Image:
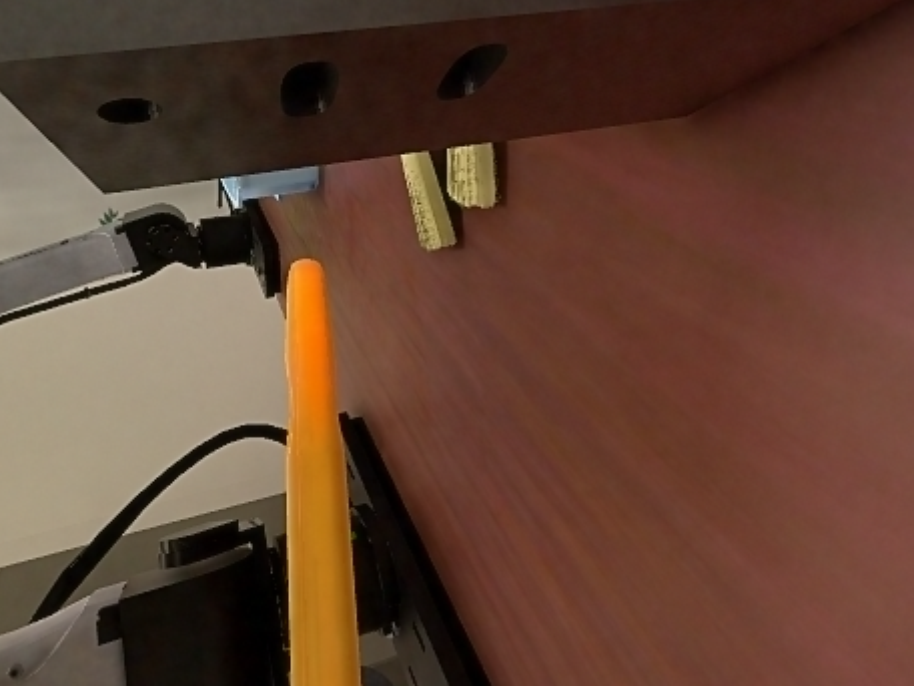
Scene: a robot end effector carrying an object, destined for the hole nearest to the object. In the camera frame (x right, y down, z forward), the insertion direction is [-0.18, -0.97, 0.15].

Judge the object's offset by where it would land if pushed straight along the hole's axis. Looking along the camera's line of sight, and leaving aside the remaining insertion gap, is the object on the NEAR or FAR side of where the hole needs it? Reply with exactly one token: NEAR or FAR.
NEAR

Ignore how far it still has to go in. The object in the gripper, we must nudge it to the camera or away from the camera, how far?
Away from the camera, 4.5 mm.

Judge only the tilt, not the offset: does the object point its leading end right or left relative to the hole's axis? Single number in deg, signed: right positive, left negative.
7

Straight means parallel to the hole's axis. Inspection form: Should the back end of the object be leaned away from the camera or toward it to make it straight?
The back end should be leaned 3° away from the camera.

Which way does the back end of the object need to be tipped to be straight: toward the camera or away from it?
The back end needs to be tipped away from the camera.
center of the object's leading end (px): [305, 260]
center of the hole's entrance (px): [309, 92]
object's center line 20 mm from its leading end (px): [313, 434]
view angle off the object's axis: 80 deg
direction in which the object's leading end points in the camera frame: [-0.06, -0.98, 0.20]
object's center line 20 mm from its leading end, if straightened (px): [335, 430]
